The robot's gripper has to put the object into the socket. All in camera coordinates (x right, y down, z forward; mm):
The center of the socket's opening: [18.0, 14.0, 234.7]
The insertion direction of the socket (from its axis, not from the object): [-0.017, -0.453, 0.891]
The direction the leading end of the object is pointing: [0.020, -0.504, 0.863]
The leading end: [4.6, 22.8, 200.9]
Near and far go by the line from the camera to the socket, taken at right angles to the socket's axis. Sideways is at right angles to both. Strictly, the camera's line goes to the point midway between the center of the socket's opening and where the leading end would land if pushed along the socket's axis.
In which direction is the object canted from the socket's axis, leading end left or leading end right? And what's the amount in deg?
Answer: 2.5° right
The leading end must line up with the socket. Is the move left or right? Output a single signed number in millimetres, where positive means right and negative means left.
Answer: 13.0
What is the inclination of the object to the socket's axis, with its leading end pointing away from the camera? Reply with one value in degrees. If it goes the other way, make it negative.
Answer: -3.0
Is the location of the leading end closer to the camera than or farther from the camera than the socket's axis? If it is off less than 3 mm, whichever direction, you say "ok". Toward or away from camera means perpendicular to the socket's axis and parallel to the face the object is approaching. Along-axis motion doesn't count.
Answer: Closer
